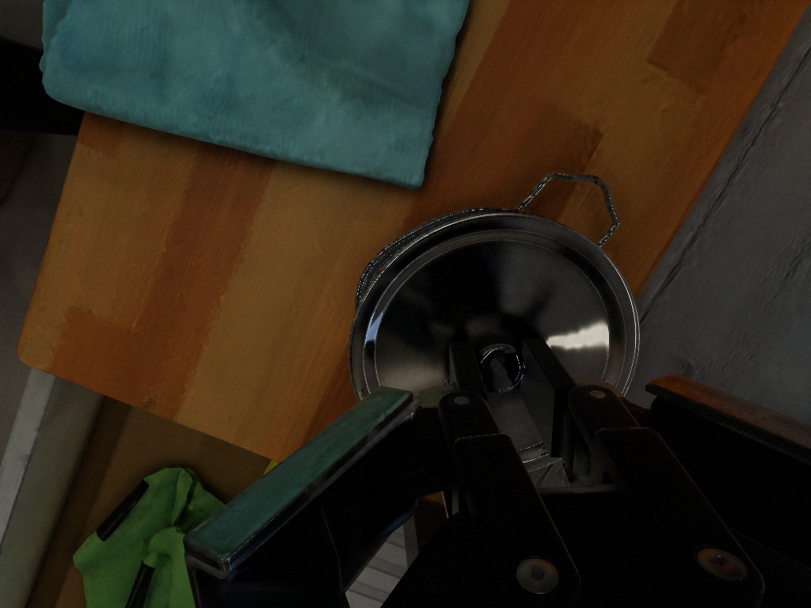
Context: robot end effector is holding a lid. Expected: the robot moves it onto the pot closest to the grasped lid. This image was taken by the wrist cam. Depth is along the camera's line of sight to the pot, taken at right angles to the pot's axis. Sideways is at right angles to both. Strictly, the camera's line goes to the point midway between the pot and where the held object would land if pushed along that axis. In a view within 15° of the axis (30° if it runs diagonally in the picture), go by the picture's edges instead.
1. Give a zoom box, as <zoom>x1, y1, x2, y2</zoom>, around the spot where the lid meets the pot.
<zoom>330, 160, 760, 590</zoom>
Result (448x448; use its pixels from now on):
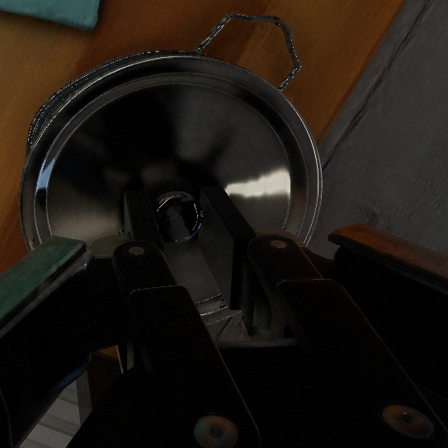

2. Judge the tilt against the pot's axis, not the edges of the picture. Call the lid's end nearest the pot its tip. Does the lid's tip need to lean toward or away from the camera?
It needs to lean away from the camera.

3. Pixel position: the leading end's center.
(168, 203)

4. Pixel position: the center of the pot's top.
(158, 177)

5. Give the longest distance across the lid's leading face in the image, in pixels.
259 px

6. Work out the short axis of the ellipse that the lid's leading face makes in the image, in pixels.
230 px

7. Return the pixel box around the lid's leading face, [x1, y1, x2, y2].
[40, 76, 297, 310]

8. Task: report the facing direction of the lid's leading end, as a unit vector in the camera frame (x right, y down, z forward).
[-0.03, -0.34, 0.94]

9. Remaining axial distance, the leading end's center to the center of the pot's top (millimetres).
27 mm

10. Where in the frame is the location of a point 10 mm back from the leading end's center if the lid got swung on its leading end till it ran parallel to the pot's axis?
(174, 214)

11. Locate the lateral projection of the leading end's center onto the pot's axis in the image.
(172, 203)

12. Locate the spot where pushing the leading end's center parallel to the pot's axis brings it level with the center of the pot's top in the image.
(155, 177)
